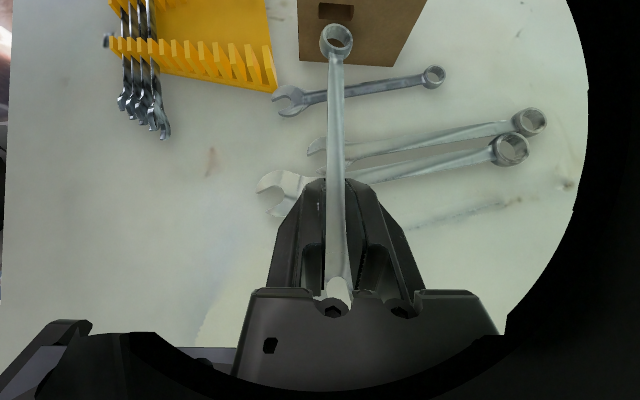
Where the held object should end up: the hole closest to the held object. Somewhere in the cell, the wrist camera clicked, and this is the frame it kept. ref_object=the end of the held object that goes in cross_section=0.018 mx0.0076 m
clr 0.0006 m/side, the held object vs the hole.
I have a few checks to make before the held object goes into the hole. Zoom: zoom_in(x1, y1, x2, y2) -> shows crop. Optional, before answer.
zoom_in(250, 0, 420, 170)
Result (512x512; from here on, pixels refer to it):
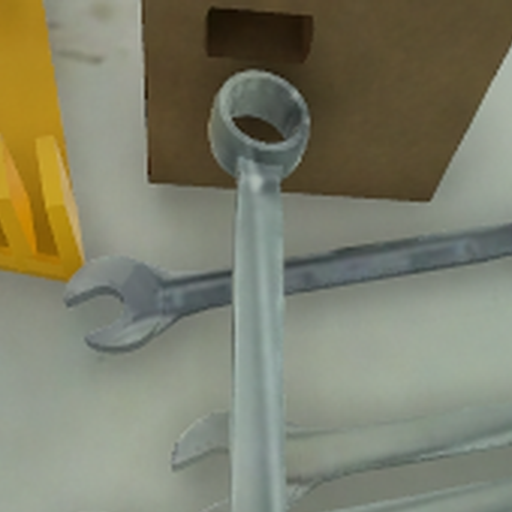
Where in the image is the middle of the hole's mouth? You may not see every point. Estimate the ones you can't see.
[258, 36]
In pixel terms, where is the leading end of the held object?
[259, 88]
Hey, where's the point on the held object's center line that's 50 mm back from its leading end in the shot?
[257, 331]
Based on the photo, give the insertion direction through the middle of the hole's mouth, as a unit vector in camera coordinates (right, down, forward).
[0.02, -0.99, 0.15]
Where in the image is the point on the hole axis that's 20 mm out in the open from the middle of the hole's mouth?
[256, 136]
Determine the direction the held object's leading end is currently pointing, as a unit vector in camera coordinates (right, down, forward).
[0.02, -0.98, 0.20]
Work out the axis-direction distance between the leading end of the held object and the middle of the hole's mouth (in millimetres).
4 mm
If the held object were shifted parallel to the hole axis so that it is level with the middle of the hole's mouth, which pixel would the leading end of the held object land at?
[259, 69]
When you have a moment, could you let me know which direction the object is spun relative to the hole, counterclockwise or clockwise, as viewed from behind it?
Clockwise
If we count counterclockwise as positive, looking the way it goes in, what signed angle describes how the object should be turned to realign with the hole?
8°
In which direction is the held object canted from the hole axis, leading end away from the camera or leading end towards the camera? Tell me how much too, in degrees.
away, 2 degrees
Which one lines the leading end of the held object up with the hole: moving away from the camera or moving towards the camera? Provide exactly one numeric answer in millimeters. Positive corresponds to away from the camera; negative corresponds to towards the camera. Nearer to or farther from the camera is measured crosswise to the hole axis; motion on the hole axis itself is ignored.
-6
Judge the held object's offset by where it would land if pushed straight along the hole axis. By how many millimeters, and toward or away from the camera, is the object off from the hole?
6 mm away from the camera.
